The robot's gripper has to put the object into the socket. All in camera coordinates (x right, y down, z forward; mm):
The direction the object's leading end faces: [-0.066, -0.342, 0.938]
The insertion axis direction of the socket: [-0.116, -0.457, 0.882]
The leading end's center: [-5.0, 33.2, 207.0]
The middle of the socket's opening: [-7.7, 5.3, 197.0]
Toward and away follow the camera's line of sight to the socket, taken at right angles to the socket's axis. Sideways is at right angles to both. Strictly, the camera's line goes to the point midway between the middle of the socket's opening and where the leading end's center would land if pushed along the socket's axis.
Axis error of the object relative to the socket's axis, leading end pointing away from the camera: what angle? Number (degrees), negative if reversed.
8
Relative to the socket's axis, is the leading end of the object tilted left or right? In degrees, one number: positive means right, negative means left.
2
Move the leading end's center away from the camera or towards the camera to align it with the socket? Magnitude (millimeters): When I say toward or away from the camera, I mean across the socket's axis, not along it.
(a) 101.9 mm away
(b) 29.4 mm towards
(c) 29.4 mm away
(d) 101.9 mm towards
b
